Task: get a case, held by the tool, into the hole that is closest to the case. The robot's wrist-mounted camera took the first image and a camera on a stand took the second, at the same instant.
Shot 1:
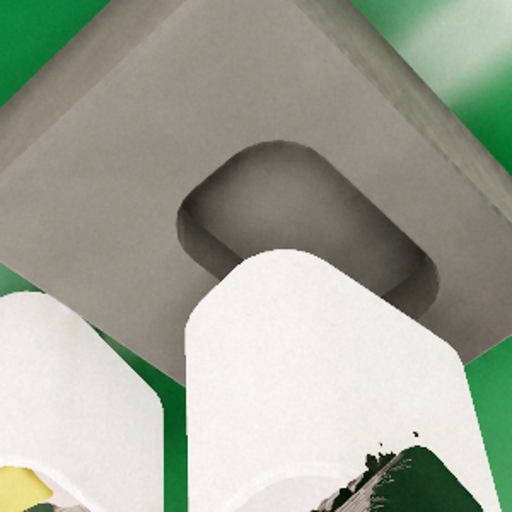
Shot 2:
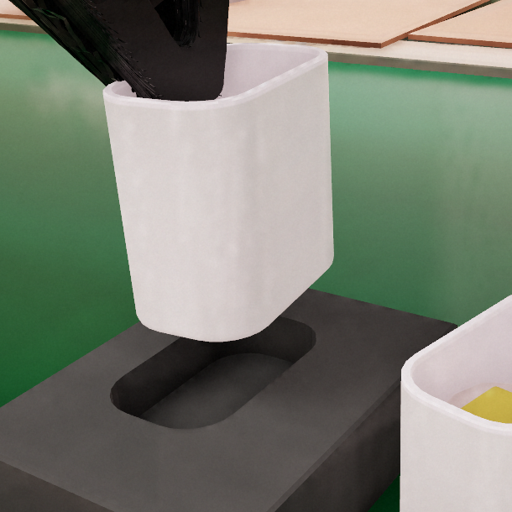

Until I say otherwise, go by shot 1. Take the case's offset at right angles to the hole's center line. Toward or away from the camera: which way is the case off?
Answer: Away from the camera
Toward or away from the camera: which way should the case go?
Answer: Toward the camera
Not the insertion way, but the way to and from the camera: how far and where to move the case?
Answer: 6.2 mm closer to the camera
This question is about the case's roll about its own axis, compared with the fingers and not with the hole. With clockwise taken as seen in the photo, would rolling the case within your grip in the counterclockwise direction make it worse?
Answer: Yes
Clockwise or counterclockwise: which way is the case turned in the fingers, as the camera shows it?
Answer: counterclockwise
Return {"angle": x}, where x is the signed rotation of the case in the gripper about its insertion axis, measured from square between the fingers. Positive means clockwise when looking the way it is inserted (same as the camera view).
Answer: {"angle": -8.4}
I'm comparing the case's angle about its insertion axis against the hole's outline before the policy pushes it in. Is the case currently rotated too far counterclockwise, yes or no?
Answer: Yes.
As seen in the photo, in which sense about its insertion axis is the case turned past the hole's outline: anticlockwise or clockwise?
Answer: anticlockwise
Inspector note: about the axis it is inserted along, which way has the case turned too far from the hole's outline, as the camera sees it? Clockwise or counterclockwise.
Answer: counterclockwise
